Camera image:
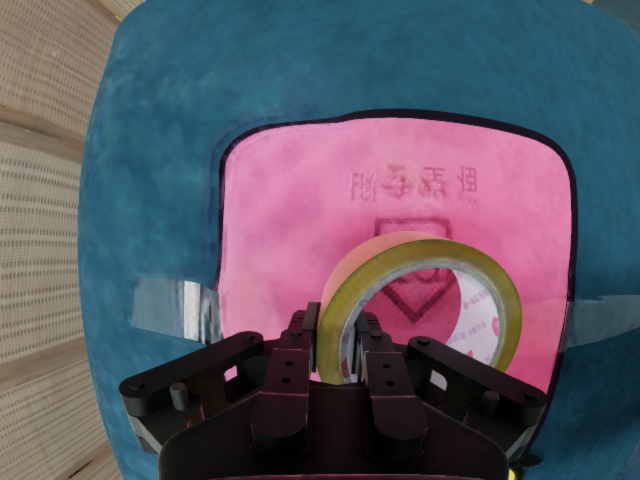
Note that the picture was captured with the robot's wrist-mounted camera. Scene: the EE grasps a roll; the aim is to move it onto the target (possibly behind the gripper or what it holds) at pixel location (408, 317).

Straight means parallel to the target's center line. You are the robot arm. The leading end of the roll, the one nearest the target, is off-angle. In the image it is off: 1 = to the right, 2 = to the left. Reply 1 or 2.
2
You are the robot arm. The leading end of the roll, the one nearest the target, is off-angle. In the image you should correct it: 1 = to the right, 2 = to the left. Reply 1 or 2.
1
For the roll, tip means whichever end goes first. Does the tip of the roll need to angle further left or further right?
Further right
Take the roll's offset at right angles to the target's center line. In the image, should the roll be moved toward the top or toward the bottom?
Bottom
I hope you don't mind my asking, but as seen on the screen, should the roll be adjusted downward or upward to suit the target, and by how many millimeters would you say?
Downward, 12 mm
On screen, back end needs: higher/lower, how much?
Higher, 6°
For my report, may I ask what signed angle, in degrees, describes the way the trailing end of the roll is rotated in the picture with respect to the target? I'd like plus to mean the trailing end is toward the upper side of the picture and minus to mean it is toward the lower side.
-6°
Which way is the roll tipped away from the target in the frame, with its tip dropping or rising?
rising
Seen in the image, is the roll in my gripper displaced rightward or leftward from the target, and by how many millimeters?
Leftward, 7 mm
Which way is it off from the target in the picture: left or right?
Left
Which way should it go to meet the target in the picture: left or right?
Right
